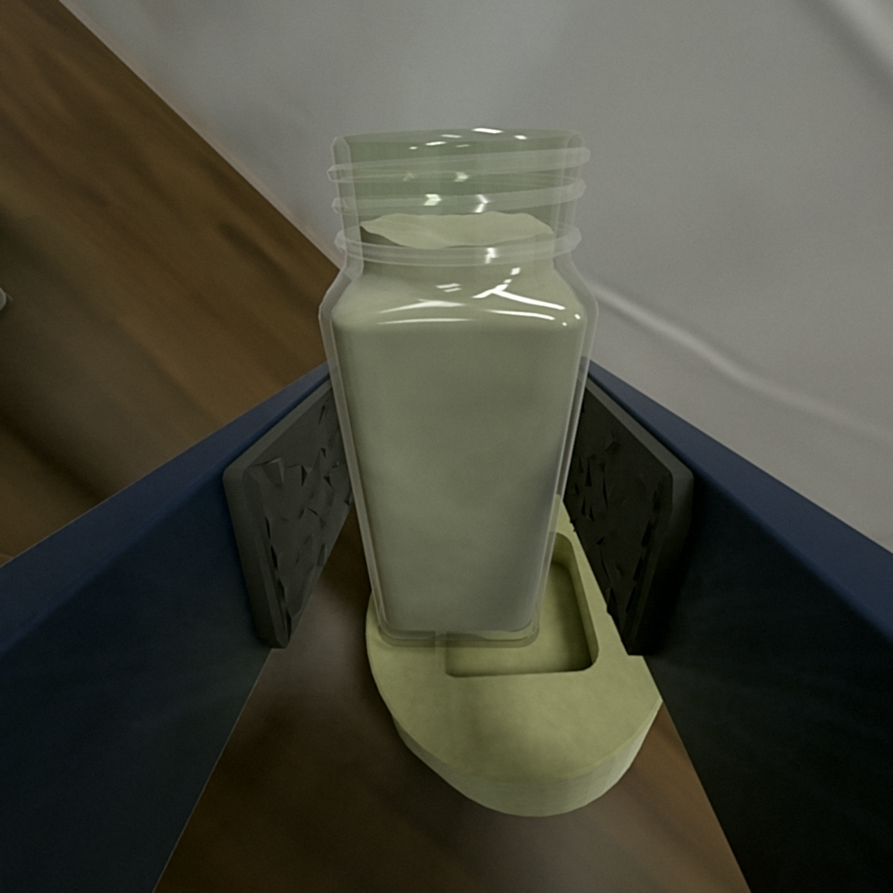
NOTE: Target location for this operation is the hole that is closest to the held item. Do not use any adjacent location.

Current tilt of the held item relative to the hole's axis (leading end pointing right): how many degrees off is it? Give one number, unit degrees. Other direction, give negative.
-9

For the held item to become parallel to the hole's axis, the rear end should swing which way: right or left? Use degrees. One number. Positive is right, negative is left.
-9

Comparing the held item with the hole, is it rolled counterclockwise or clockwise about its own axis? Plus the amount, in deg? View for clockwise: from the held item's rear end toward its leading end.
0°

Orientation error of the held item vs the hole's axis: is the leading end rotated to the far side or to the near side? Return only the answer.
near side

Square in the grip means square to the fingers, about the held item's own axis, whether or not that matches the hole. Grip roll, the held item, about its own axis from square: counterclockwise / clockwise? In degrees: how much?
counterclockwise, 1°

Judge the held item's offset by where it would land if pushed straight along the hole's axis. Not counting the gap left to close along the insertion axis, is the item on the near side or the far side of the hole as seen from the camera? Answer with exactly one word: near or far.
far

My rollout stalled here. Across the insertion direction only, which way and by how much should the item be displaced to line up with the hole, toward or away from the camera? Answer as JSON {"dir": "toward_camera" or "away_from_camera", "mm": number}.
{"dir": "toward_camera", "mm": 5}

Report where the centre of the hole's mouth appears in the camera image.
(508, 595)

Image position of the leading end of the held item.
(457, 576)

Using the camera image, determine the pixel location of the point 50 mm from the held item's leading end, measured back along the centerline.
(457, 427)

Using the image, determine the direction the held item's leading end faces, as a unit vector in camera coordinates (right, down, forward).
[0.02, 0.82, 0.57]

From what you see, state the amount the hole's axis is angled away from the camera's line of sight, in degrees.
29°

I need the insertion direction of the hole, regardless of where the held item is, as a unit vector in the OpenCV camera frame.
[0.17, 0.75, 0.64]

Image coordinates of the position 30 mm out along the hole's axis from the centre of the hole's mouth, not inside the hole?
(499, 531)

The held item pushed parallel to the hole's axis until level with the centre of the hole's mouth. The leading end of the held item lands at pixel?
(461, 590)

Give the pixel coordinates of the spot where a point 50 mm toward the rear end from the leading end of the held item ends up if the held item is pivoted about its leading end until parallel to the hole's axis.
(420, 444)

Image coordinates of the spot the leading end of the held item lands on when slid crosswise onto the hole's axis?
(507, 581)

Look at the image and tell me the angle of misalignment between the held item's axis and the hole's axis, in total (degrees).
10°
